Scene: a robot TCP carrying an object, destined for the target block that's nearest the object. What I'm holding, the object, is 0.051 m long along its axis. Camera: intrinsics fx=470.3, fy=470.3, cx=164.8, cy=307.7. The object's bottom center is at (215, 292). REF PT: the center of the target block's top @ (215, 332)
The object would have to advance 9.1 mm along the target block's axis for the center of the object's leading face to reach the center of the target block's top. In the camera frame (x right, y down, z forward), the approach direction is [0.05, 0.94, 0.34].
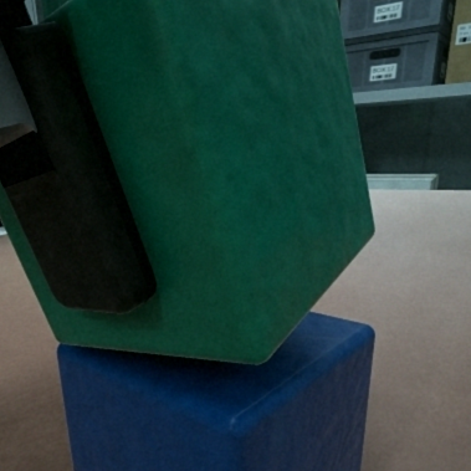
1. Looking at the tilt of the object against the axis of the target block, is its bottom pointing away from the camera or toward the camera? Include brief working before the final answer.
If it were straight, the object would be seen about 72° from end-on
It's seen about 69° from end-on
Its tail end leans 72 - 69 = 3° toward the camera, so its bottom points away from the camera
Answer: Away
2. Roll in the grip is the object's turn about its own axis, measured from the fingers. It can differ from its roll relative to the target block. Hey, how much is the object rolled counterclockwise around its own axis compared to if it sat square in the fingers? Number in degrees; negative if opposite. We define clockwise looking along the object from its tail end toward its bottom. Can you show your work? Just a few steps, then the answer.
Across its bottom, its midline runs from (133, 293) to (333, 290)
Square in the fingers, that would run from (140, 288) to (326, 298)
So it's rolled about 6° counterclockwise
Answer: 6
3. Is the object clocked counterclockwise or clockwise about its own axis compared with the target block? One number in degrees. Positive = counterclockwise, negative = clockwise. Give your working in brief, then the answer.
Across its bottom, its midline runs from (133, 293) to (333, 290)
Matched to the target block, that would run from (139, 289) to (328, 296)
So it's rolled about 5° counterclockwise
Answer: 5
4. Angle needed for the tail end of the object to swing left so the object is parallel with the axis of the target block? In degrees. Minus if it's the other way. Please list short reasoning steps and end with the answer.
Bottom at (215, 292)
50 mm back along its center line: (133, 25)
If it were straight, that would be at (211, 10)
The difference has a component of 77.9 px left
At about 5.95 px/mm, that's 77.9 / 5.95 = 13.1 mm
Its tail end leans asin(13.1 / 50) = 15° that way, so its bottom points right
Answer: -15
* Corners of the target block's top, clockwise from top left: (52, 341), (204, 284), (378, 323), (237, 427)
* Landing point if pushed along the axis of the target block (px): (216, 333)
